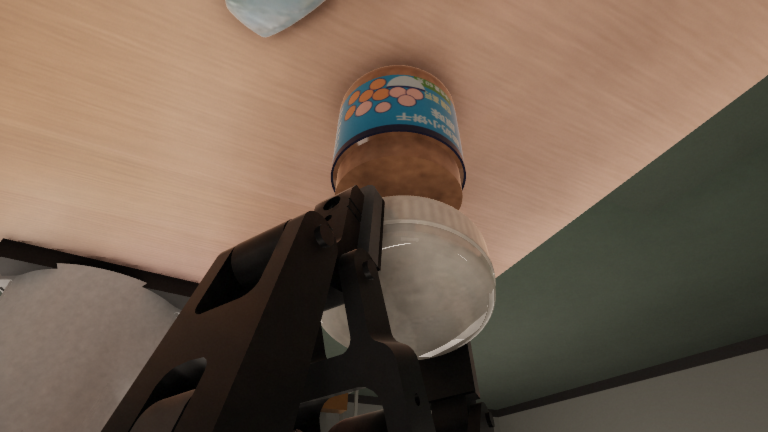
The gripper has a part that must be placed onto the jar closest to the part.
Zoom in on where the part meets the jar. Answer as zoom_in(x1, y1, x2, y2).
zoom_in(270, 60, 610, 400)
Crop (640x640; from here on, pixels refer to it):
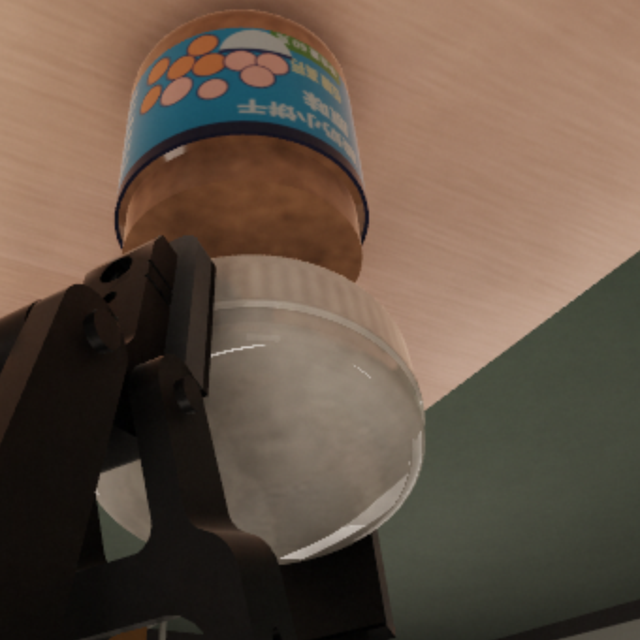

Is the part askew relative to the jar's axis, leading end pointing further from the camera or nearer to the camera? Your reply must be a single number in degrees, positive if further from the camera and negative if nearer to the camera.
16

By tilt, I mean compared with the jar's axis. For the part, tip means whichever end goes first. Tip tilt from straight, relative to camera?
16° away from the camera.

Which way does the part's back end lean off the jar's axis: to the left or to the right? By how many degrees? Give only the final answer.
0°

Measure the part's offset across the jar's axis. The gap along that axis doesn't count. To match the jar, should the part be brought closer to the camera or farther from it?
Farther

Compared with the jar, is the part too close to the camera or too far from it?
Too close

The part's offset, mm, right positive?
1 mm

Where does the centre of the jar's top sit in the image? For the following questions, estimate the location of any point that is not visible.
[241, 268]

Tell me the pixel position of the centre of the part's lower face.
[248, 386]

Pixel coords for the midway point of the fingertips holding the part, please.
[250, 392]

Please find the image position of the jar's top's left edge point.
[121, 270]

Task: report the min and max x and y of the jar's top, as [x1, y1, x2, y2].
[121, 180, 362, 335]

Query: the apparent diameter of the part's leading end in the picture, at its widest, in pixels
319

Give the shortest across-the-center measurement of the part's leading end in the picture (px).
235

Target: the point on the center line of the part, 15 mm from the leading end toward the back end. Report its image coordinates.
[249, 437]

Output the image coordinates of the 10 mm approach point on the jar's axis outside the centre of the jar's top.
[241, 299]

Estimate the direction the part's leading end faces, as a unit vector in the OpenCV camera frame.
[0.02, -0.59, 0.81]

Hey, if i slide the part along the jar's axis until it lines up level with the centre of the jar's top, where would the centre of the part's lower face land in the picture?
[245, 257]
